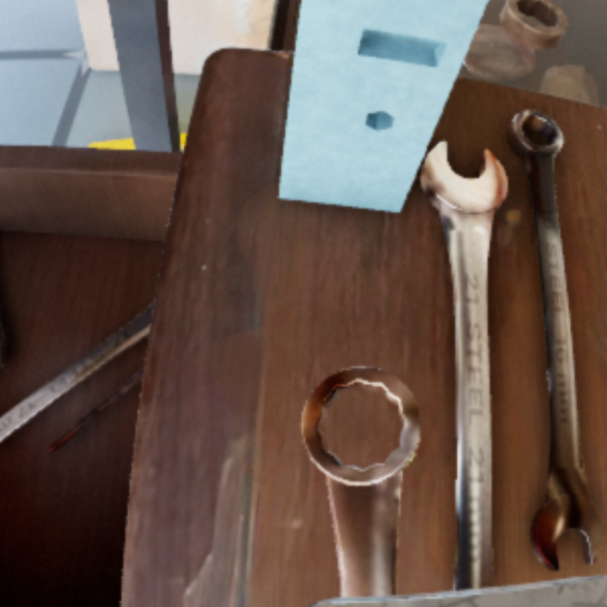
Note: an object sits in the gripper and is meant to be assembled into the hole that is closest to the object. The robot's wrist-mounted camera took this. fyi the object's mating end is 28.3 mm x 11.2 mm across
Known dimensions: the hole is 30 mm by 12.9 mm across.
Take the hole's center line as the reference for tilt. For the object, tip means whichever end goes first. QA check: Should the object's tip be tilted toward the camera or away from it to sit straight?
The tip should be tilted 9° away from the camera.
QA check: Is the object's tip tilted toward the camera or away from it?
The tip is tilted 9° toward the camera.
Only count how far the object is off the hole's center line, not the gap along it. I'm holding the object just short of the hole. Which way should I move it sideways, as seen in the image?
Right.
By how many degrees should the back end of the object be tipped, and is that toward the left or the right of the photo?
4°, toward the left.
